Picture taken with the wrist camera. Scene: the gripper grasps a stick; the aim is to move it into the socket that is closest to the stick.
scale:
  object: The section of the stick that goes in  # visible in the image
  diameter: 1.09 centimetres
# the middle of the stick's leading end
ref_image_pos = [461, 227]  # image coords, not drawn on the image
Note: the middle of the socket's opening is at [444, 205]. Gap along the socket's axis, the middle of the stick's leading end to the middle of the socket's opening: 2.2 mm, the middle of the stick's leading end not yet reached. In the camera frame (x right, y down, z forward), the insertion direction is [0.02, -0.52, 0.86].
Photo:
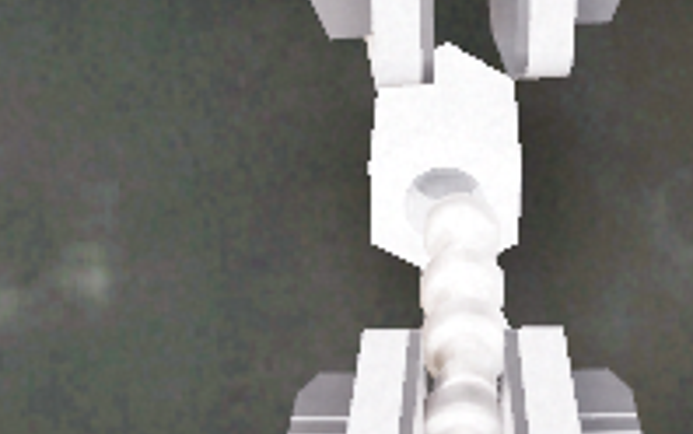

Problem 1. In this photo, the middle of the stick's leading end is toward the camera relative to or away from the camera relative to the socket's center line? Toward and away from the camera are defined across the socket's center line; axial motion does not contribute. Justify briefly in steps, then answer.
Leading end at [461, 227], socket at [444, 205]
Gap along the axis ≈ 2.2 mm
Pushed straight in, it lands at [461, 220]
Its miss has a component of 15.3 px away from the camera
Scale that way ≈ 6.39 px/mm
Offset = 15.3 / 6.39 = 2.4 mm
Final answer: Away
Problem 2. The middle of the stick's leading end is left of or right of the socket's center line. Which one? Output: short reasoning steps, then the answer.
Leading end at [461, 227], socket at [444, 205]
Gap along the axis ≈ 2.2 mm
Pushed straight in, it lands at [461, 220]
Its miss has a component of 16.8 px right
Scale that way ≈ 7.07 px/mm
Offset = 16.8 / 7.07 = 2.4 mm
Final answer: Right
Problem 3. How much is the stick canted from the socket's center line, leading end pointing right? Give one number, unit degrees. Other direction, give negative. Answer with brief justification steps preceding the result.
Leading end at [461, 227]
30 mm back along its center line: [462, 335]
If it were straight, that would be at [462, 333]
The difference has a component of 0.1 px right
At about 8.0 px/mm, that's 0.1 / 8.0 = 0.0 mm
Its tail end leans asin(0.0 / 30) = 0° that way
Final answer: 0
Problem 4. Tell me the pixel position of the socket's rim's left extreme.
[402, 205]
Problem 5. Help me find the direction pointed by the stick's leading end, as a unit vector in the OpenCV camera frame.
[0.02, -0.52, 0.85]
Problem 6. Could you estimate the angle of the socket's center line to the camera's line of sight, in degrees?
25°
